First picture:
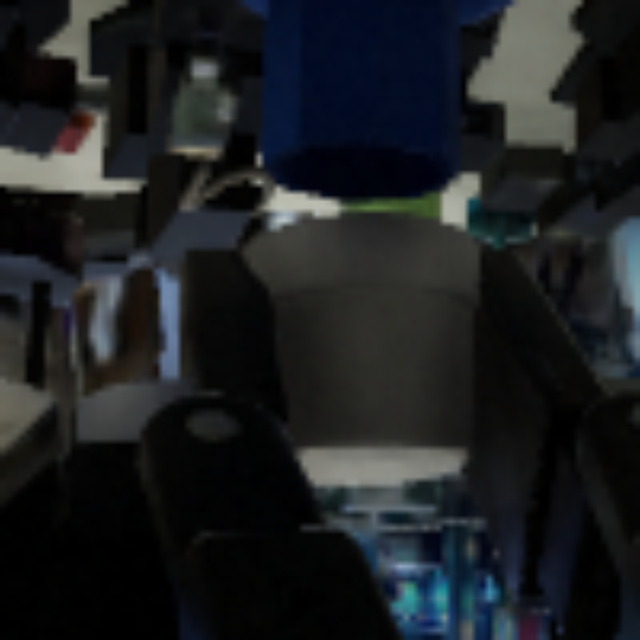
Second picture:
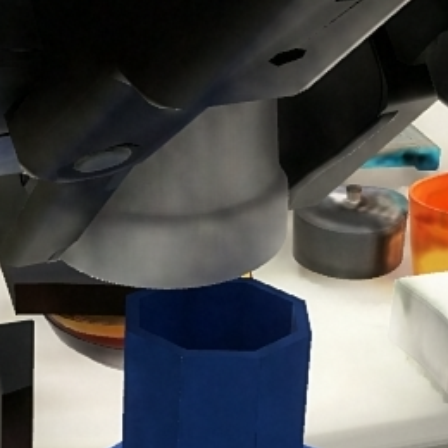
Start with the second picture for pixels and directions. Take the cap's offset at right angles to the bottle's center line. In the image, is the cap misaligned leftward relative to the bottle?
Yes
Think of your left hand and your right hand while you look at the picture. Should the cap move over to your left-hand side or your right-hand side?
It should move over to the right-hand side.
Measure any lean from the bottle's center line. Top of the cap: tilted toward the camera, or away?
Toward
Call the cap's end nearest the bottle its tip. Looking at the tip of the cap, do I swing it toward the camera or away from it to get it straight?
Toward
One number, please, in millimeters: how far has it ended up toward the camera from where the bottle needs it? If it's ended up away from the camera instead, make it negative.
-8.5 mm
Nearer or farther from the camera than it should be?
farther
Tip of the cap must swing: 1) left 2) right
1
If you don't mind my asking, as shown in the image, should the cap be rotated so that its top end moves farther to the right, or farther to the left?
Its top end should move 1.9° farther to the right.
